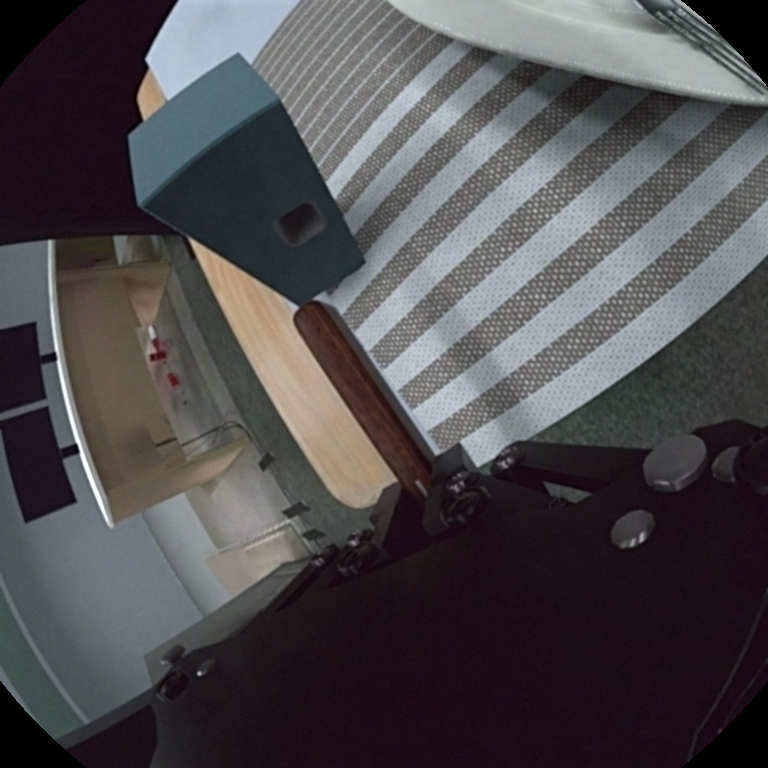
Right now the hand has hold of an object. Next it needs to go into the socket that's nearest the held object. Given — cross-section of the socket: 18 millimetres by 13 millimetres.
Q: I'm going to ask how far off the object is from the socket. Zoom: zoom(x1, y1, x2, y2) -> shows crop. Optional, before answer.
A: zoom(130, 100, 550, 520)
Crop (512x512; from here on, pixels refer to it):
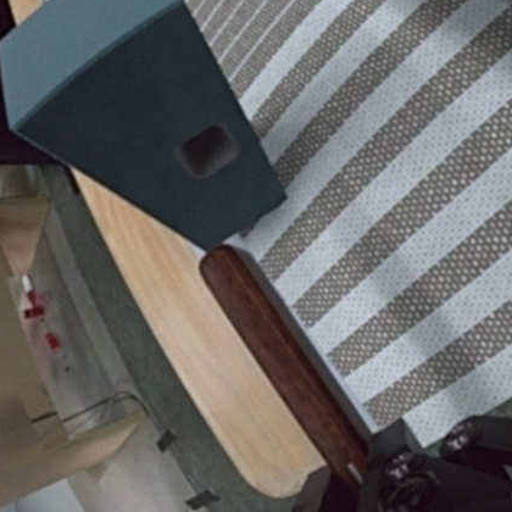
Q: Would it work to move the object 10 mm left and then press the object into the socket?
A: No. That move goes the wrong way. Tilt the object's rear end 4° left, pivoting on its leading end. Turn it 9° clockwise, as seen from its rear end. Shift the object 10 mm right. Then push it straight in.
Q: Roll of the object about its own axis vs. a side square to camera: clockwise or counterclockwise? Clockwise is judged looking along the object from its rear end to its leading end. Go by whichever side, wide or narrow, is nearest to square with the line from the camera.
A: counterclockwise
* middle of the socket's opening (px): (208, 152)
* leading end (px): (219, 253)
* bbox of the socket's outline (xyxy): [177, 125, 236, 175]
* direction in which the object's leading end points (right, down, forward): [-0.56, -0.82, 0.08]
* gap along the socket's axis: 27 mm
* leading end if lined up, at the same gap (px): (255, 232)
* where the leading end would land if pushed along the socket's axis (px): (175, 170)
